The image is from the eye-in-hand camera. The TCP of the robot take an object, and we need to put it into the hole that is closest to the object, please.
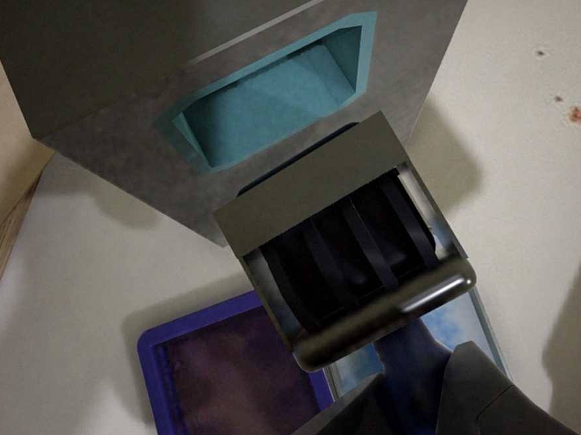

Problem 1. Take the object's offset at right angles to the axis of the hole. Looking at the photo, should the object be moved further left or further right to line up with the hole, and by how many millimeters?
Further right, 2 mm

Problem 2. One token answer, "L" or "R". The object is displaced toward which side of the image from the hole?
L

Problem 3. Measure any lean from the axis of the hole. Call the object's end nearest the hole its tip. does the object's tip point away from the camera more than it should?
no
